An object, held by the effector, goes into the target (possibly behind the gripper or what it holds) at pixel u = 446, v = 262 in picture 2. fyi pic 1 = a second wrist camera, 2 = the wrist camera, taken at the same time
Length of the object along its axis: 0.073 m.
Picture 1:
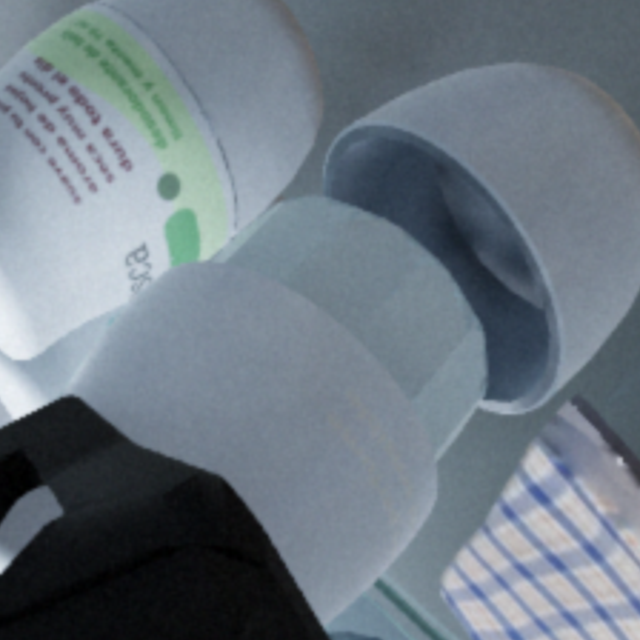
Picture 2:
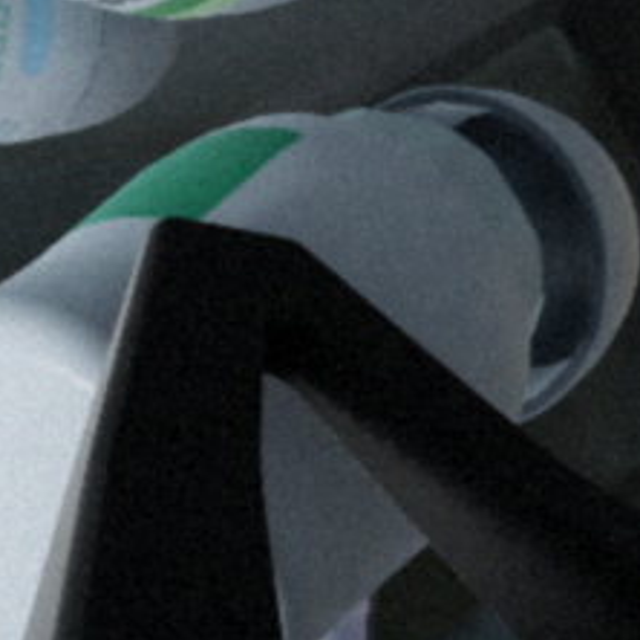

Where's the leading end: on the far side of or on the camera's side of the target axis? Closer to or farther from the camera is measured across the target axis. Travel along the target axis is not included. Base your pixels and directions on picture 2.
Far side

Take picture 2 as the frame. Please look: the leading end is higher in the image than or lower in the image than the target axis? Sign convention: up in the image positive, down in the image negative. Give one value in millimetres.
+2.3

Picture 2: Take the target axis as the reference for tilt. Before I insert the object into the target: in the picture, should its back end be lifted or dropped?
Lifted

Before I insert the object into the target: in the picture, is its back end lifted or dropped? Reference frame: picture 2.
Dropped

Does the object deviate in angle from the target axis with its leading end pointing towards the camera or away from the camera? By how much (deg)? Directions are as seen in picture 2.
5° away
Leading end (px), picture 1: (362,320)
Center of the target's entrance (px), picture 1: (432,277)
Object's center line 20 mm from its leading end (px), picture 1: (288,403)
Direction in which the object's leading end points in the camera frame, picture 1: [0.62, -0.71, 0.34]
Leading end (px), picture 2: (388,265)
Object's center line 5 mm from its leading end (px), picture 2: (373,278)
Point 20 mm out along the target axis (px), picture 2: (372,287)
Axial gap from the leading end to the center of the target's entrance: 13.0 mm
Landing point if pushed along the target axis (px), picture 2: (434,251)
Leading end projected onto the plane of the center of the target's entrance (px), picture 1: (422,274)

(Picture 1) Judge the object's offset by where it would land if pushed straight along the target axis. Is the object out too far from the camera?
Yes

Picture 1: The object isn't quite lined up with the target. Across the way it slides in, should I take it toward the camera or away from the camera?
toward
